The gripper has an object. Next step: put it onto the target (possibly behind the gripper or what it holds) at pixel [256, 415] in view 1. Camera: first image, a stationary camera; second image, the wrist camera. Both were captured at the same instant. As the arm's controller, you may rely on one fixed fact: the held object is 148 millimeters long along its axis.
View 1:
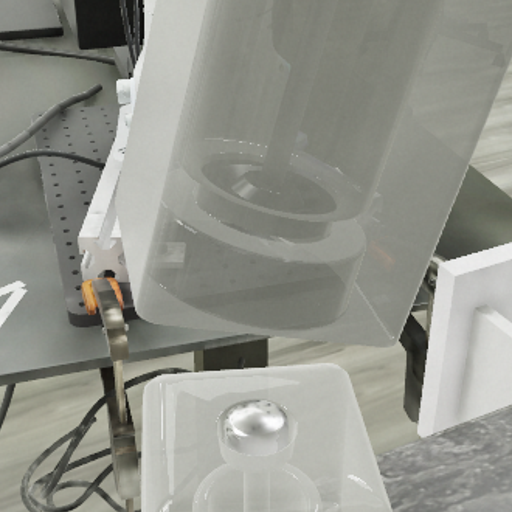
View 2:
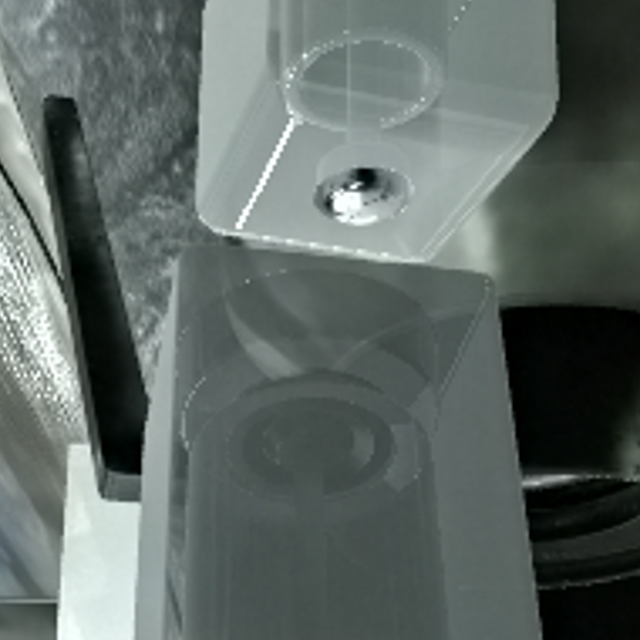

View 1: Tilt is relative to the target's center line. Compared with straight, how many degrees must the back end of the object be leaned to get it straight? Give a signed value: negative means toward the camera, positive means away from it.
-5°
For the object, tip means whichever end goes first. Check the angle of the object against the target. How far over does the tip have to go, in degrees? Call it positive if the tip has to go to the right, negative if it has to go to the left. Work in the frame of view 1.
+15°
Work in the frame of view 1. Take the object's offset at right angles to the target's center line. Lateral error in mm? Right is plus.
-1.9 mm
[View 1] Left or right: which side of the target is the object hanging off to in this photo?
left
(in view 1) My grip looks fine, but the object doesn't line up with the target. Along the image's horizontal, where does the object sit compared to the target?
To the left of it.
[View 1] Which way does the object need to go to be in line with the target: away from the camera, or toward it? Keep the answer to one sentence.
It needs to go toward the camera.
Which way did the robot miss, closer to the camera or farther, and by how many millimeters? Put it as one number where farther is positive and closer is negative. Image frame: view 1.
+9.1 mm
